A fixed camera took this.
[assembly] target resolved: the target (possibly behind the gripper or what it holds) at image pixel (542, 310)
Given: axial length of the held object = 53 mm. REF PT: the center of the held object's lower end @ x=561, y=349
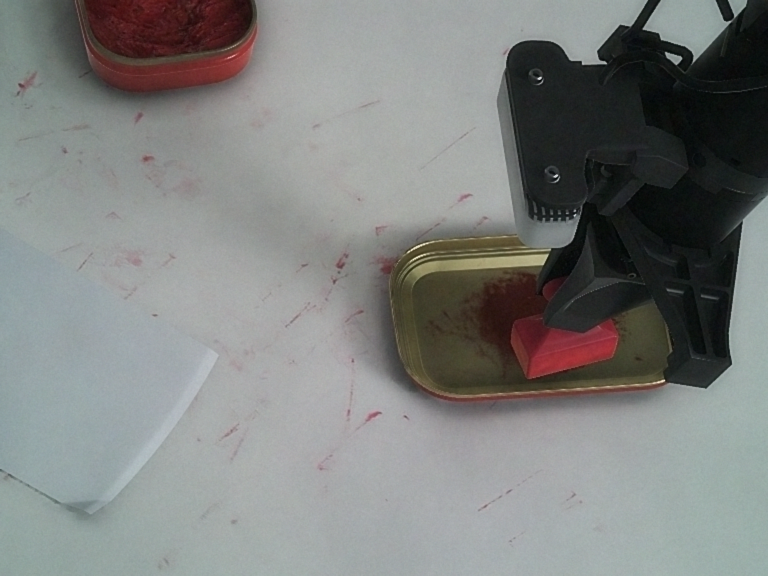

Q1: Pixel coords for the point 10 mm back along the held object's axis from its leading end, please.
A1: x=564, y=336

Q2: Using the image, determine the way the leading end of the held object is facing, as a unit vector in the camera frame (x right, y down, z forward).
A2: [-0.07, 0.57, 0.82]

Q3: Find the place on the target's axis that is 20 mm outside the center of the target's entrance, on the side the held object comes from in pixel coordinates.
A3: x=548, y=284

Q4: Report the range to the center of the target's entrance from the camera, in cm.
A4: 126.3 cm

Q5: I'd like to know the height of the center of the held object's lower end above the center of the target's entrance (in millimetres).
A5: 10.7 mm

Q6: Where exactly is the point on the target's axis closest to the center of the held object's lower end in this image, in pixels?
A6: x=545, y=296

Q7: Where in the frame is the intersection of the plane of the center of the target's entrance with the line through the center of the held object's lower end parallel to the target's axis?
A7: x=558, y=363

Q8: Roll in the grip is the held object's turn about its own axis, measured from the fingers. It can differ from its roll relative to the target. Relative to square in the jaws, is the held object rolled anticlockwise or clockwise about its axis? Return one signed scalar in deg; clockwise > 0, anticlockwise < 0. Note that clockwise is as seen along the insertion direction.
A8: -12

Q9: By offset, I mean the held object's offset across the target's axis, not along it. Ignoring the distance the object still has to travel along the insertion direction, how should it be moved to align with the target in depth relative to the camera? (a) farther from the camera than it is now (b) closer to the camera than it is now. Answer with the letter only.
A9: a

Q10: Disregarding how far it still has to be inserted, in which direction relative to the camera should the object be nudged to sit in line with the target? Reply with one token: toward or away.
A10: away

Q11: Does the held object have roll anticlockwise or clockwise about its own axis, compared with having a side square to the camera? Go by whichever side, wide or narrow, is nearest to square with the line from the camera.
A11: anticlockwise
